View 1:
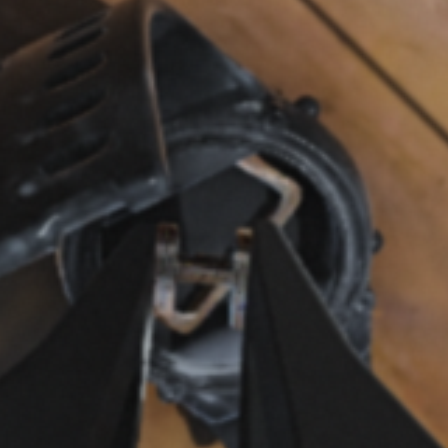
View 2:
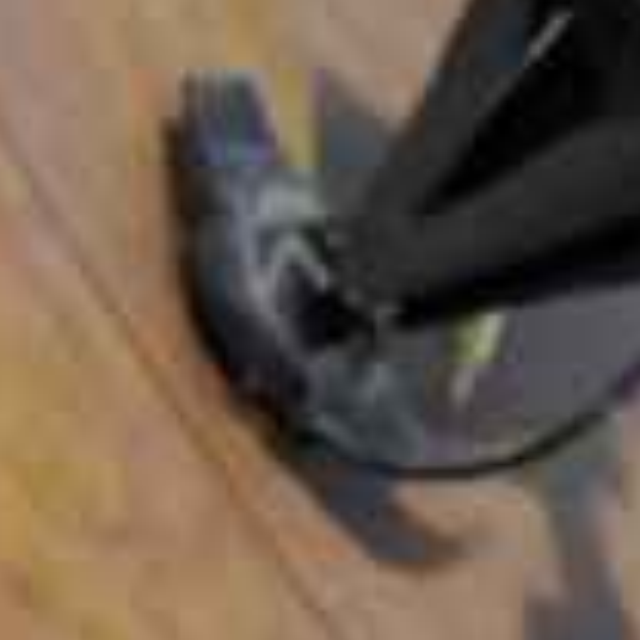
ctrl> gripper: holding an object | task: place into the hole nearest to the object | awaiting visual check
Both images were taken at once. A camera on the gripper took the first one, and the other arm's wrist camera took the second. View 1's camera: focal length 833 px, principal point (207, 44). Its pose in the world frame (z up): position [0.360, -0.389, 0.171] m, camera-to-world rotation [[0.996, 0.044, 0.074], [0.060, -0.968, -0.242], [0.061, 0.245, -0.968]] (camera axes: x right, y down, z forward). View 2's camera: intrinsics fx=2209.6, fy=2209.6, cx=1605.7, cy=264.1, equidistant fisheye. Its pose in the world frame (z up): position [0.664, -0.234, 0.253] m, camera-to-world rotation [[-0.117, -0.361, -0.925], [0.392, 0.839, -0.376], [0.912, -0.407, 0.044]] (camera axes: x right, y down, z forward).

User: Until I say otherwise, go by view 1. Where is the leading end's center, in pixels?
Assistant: (204, 268)

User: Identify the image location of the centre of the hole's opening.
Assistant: (219, 262)

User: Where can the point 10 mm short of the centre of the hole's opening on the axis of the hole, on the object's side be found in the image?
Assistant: (225, 299)

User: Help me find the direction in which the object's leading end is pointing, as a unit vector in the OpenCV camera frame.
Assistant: [0.05, -0.32, 0.95]

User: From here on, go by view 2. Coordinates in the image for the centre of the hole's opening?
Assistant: (314, 281)

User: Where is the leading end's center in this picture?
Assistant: (357, 285)

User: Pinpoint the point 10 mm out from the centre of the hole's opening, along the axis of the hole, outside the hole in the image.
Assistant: (357, 258)

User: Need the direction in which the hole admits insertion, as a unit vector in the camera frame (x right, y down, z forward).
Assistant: [-0.91, 0.41, -0.04]

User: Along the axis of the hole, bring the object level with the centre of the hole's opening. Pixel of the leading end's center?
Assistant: (325, 302)

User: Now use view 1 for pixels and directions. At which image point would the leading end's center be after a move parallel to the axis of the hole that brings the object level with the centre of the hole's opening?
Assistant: (201, 242)

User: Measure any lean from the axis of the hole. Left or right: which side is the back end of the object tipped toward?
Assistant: Left

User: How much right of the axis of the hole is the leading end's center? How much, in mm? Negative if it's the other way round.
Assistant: -2.2

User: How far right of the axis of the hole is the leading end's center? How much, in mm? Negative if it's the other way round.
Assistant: -2.2

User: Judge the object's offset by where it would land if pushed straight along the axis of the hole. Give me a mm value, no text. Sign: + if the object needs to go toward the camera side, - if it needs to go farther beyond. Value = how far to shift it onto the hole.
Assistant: -3.6

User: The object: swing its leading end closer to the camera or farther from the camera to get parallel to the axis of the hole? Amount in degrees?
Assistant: 4° farther

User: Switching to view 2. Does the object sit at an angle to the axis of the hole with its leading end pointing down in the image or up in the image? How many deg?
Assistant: 0°
